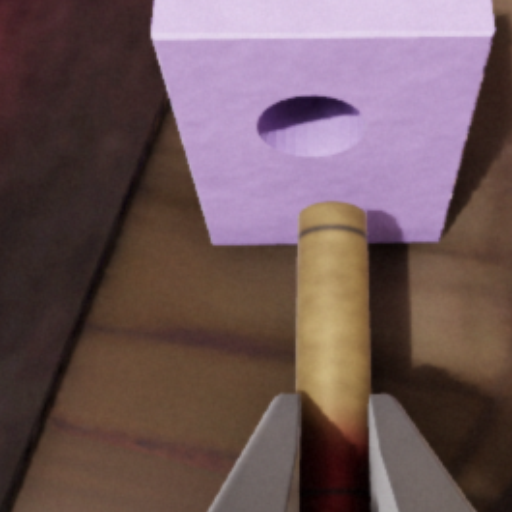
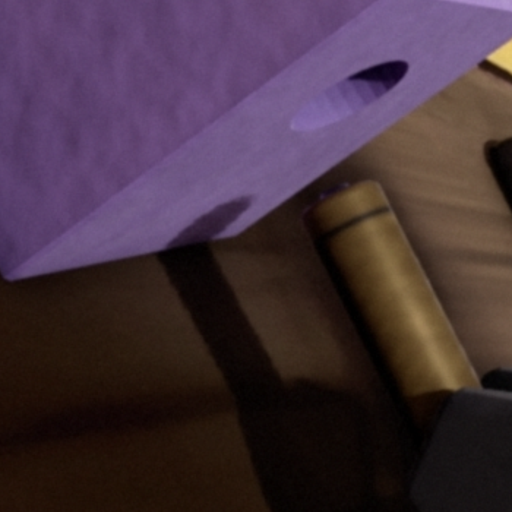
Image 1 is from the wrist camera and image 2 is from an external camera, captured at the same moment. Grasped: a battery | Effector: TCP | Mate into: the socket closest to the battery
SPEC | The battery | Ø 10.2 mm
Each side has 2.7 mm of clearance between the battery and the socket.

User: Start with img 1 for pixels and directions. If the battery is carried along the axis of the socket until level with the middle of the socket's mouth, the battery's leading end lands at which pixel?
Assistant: (331, 163)
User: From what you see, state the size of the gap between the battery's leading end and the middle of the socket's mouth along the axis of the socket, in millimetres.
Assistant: 8 mm
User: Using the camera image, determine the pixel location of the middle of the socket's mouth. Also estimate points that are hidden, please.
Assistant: (311, 128)
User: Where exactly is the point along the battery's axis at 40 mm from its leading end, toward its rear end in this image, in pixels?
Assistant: (334, 487)
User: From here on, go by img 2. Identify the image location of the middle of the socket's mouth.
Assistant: (350, 96)
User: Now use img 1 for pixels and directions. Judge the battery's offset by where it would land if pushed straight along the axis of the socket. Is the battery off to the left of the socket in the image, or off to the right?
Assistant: It's off to the right.
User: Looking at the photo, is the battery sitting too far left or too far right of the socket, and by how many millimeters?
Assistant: Too far right, 3 mm
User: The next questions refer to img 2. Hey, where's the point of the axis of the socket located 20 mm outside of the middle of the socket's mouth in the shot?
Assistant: (435, 236)
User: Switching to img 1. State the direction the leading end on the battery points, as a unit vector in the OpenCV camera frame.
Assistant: [-0.01, -0.91, 0.40]
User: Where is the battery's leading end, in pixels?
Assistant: (332, 207)
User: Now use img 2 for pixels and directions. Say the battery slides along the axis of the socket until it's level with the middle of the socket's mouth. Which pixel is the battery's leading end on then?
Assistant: (303, 138)
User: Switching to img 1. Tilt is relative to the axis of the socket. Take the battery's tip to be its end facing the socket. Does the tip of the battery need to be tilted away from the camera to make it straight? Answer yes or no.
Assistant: yes
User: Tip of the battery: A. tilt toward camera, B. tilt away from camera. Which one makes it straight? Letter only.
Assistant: B
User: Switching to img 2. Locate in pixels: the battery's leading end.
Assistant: (334, 189)
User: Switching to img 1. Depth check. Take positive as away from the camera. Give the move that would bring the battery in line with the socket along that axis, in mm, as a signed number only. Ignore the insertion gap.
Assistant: -10
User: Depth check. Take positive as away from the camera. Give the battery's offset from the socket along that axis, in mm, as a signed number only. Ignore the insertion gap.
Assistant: +10
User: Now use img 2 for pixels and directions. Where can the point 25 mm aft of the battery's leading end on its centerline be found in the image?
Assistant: (424, 369)
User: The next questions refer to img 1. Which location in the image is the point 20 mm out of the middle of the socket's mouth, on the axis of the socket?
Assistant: (312, 254)
